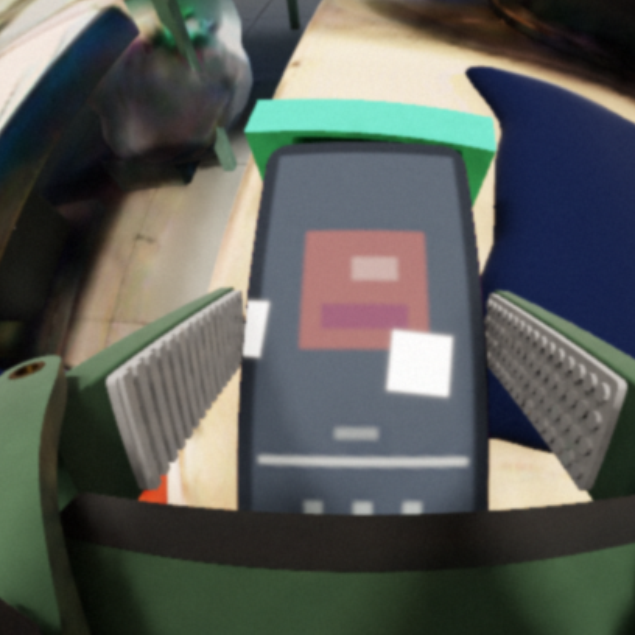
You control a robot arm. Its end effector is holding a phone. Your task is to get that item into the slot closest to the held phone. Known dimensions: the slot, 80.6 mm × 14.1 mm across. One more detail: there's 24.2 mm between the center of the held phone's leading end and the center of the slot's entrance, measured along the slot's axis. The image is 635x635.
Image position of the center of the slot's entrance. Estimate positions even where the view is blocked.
(376, 150)
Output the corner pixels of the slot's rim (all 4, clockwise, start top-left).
(290, 136), (464, 151), (458, 170), (295, 156)
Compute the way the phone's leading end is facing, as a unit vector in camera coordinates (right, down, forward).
[0.01, -0.99, 0.13]
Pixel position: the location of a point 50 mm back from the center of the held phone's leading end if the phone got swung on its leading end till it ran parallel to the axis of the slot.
(349, 251)
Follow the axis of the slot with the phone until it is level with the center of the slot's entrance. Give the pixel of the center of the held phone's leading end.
(372, 110)
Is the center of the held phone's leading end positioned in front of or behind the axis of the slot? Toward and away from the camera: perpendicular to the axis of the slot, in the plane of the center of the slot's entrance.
In front
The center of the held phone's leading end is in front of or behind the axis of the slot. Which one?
In front
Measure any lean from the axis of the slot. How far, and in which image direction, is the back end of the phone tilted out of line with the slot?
6° to the right
